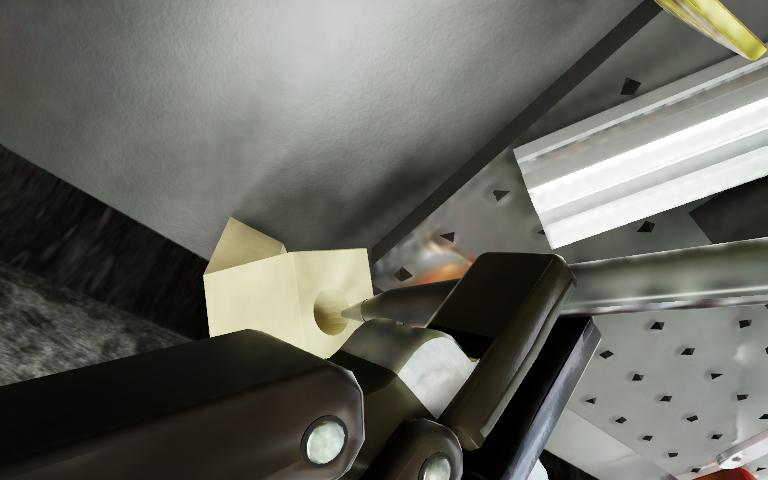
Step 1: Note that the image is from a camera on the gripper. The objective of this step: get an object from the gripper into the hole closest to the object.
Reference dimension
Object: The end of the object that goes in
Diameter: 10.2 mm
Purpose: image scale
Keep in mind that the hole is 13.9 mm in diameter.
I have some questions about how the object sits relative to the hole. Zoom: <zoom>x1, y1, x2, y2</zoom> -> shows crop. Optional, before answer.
<zoom>220, 240, 440, 460</zoom>
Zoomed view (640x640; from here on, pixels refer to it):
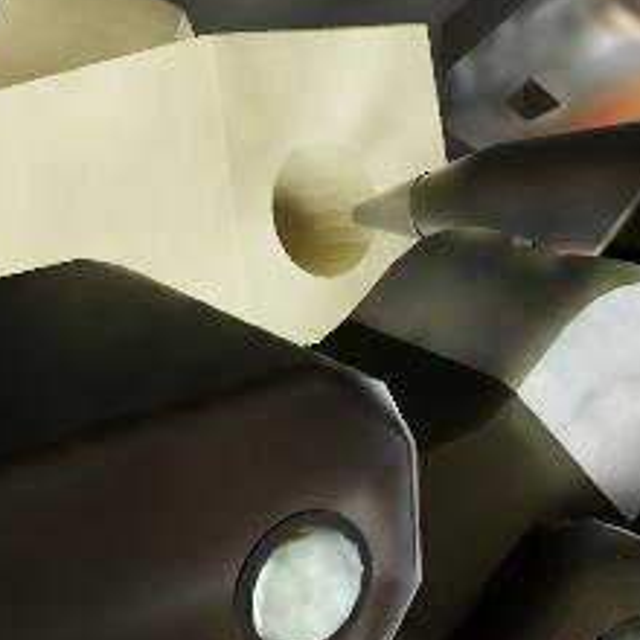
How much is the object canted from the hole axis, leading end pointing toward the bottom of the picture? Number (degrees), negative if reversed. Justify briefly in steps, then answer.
Leading end at [359, 214]
30 mm back along its center line: [610, 189]
If it were straight, that would be at [608, 186]
The difference has a component of 3.3 px toward the bottom of the picture
At about 12.41 px/mm, that's 3.3 / 12.41 = 0.3 mm
Its tail end leans asin(0.3 / 30) = 1° that way, so its leading end points toward the top of the picture
Answer: -1
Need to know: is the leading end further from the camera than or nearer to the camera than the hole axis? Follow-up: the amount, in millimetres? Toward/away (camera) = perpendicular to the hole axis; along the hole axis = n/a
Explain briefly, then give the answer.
Leading end at [359, 214], hole at [326, 207]
Gap along the axis ≈ 7.1 mm
Pushed straight in, it lands at [310, 220]
Its miss has a component of 17.0 px nearer to the camera
Scale that way ≈ 7.67 px/mm
Offset = 17.0 / 7.67 = 2.2 mm
Answer: 2.2 mm nearer
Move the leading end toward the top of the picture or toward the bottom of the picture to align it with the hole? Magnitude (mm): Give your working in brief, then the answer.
Leading end at [359, 214], hole at [326, 207]
Gap along the axis ≈ 7.1 mm
Pushed straight in, it lands at [310, 220]
Its miss has a component of 11.0 px toward the bottom of the picture
Scale that way ≈ 10.18 px/mm
Offset = 11.0 / 10.18 = 1.1 mm
Answer: 1.1 mm up
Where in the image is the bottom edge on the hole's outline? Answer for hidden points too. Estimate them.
[333, 278]
